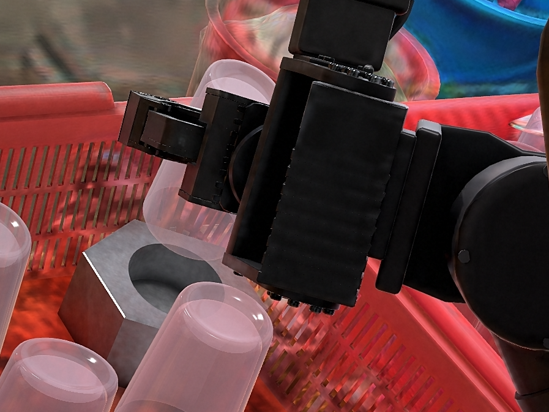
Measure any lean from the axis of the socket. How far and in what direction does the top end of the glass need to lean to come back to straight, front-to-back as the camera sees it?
1.9° away from the camera

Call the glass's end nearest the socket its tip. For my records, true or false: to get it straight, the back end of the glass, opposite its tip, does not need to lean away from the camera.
False

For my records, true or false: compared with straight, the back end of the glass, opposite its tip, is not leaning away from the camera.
True

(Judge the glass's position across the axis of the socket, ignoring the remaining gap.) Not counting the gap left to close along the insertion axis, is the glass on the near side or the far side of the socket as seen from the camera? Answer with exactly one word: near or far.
near

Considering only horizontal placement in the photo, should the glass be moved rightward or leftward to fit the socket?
It should be moved rightward.

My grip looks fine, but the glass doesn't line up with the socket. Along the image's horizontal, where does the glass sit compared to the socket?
To the left of it.
